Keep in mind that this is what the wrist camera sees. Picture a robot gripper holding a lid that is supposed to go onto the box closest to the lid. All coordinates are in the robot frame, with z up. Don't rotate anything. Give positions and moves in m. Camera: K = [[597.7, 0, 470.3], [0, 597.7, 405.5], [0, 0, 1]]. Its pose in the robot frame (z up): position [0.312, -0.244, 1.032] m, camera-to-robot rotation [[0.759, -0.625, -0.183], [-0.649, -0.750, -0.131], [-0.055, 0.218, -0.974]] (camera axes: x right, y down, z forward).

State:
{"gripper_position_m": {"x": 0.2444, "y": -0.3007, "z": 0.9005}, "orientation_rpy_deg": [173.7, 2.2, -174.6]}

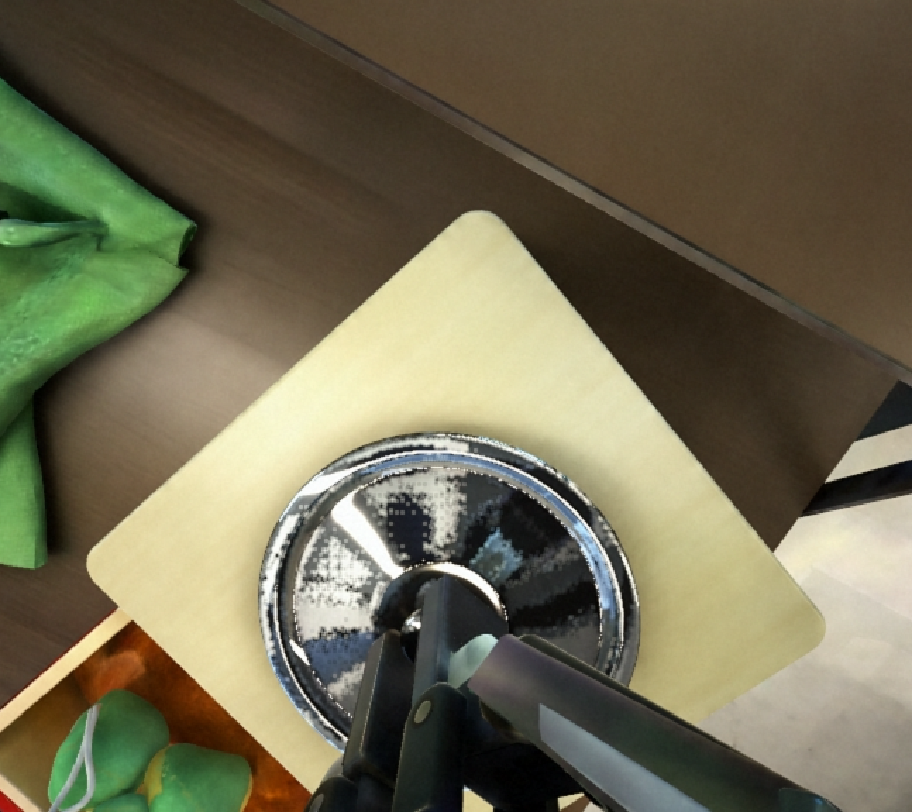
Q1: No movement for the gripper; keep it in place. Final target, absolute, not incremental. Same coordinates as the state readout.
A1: {"x": 0.2444, "y": -0.3007, "z": 0.9005}
